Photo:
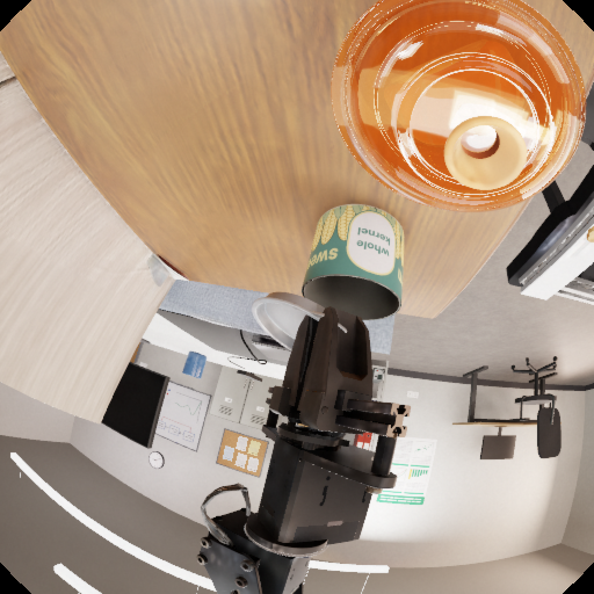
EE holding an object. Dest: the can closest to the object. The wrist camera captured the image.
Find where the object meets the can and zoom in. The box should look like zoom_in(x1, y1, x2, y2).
zoom_in(160, 140, 410, 390)
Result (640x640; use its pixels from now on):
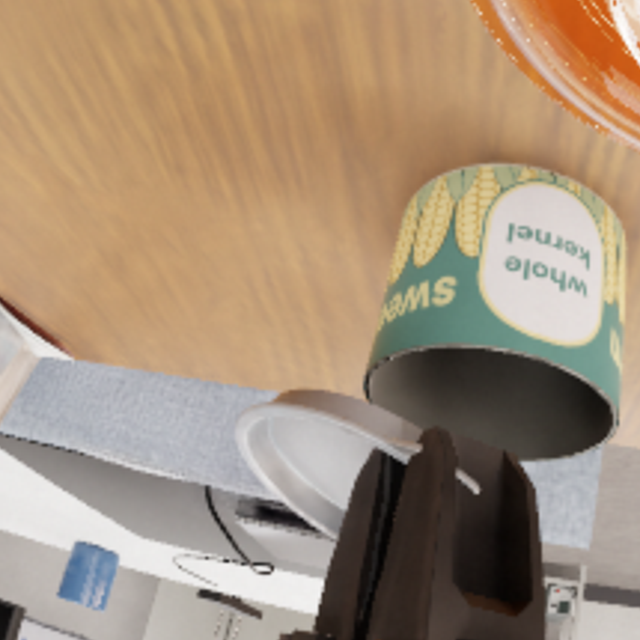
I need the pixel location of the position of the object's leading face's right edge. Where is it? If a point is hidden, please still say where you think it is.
[497, 529]
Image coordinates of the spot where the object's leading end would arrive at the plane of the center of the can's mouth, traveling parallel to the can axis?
[399, 380]
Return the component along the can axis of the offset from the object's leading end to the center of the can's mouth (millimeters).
24.3 mm
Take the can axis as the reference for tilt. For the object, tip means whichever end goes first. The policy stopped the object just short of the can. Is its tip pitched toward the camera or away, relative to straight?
Its tip is pitched away from the camera.
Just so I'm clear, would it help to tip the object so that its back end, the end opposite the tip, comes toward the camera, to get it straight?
No
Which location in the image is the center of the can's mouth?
[489, 410]
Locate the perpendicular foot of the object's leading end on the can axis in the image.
[474, 503]
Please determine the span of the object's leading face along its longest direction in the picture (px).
261 px
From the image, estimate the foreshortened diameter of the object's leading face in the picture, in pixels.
104 px
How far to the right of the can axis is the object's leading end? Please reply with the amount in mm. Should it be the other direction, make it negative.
-23.1
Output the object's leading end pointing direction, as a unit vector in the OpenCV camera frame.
[0.47, -0.76, 0.46]
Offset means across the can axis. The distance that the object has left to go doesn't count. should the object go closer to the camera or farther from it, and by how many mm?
farther from the camera, 7.8 mm
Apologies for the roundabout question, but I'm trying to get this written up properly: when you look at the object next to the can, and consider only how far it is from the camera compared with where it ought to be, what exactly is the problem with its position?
It's too close to the camera
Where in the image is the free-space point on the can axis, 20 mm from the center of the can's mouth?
[477, 486]
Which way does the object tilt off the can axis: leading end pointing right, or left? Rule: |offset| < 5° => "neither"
Right
